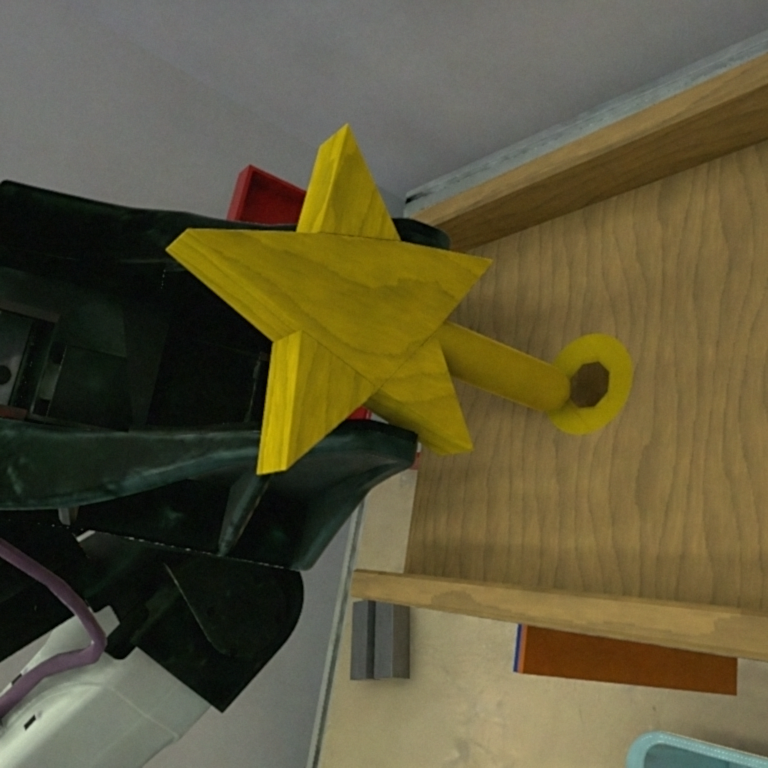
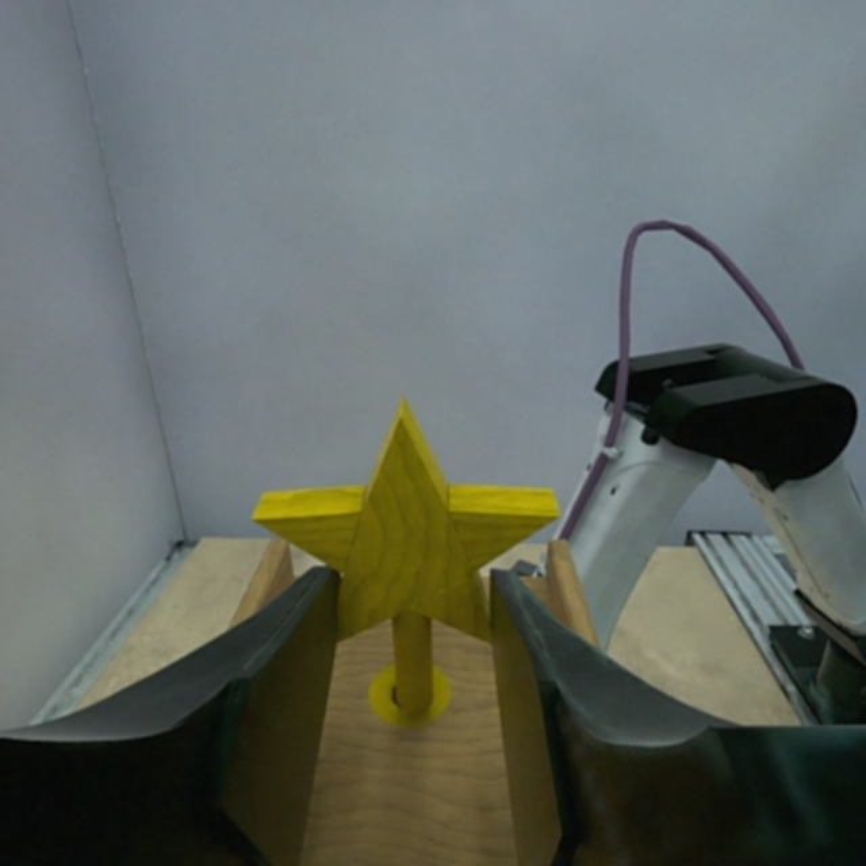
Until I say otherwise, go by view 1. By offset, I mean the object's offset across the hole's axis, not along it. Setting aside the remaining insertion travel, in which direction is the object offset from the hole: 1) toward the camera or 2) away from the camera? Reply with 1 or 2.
2
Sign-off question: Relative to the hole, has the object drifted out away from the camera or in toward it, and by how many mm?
Out away from the camera, 4.3 mm
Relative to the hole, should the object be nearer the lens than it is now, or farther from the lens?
Nearer
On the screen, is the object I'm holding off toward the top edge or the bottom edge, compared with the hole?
bottom
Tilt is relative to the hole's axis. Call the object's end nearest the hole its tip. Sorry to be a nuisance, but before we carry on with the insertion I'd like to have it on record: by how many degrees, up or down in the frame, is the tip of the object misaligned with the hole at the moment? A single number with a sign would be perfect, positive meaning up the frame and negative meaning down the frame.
+2°
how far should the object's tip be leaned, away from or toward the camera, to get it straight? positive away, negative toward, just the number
+4°
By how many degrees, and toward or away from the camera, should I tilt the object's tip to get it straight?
4 degrees, away from the camera.
